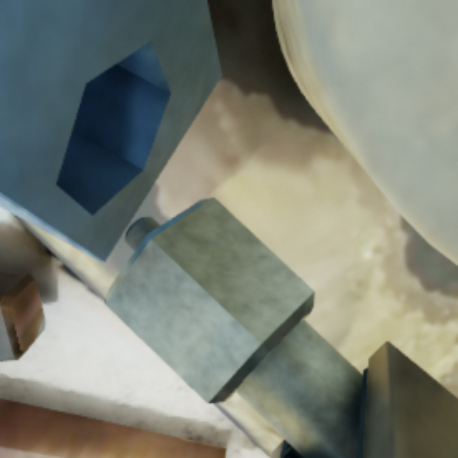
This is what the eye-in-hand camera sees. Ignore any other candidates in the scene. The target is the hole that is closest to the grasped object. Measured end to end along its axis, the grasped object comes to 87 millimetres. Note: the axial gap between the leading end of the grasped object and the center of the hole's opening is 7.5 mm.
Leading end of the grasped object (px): (136, 227)
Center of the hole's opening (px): (119, 134)
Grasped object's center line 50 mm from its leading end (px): (304, 387)
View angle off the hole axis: 63.7°
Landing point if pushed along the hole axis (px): (106, 210)

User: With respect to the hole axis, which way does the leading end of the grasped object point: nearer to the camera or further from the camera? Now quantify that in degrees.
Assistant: Further, 1.2°

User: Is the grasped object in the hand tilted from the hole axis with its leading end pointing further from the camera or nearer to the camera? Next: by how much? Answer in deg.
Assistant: Further, 1.2°

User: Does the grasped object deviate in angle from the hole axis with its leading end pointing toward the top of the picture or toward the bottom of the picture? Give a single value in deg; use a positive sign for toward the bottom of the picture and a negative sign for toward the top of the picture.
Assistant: -14.6

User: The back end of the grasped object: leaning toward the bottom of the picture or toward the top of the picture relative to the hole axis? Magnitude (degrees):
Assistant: Down, 14.6°

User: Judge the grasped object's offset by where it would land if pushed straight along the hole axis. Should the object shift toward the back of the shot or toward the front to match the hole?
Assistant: Toward the front

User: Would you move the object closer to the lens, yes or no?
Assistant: Yes
